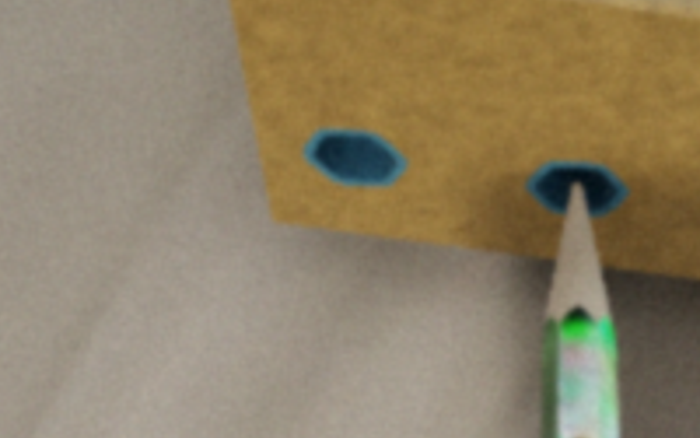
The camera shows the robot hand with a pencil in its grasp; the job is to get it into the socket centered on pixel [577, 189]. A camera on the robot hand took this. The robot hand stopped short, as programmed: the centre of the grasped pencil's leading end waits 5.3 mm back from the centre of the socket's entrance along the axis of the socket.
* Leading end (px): [576, 185]
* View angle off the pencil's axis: 50°
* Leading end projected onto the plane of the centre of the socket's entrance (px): [580, 142]
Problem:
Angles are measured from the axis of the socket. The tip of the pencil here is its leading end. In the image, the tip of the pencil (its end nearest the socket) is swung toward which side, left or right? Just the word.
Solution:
left
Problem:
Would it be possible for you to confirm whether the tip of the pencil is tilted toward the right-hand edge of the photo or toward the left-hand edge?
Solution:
It is tilted toward the left-hand edge.
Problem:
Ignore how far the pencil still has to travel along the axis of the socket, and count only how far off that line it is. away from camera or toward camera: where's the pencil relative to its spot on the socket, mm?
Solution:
toward camera, 9 mm
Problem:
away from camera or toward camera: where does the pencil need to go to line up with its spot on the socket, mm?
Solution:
away from camera, 9 mm
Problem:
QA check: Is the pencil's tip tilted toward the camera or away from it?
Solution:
The tip is tilted 9° away from the camera.
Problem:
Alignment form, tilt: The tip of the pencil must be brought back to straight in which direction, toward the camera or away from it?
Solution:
The tip must be brought back 9° toward the camera.
